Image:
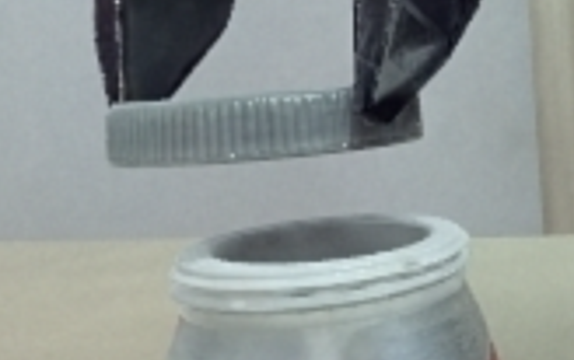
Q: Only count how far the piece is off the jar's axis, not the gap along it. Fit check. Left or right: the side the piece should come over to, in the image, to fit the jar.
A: Right
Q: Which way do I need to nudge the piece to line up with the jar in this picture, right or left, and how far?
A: Right, 7.5 mm
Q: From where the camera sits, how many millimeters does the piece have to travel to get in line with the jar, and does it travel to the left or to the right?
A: 7.5 mm, to the right
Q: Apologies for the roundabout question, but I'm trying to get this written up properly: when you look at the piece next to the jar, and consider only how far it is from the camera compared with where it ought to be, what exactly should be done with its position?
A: Move it closer to the camera
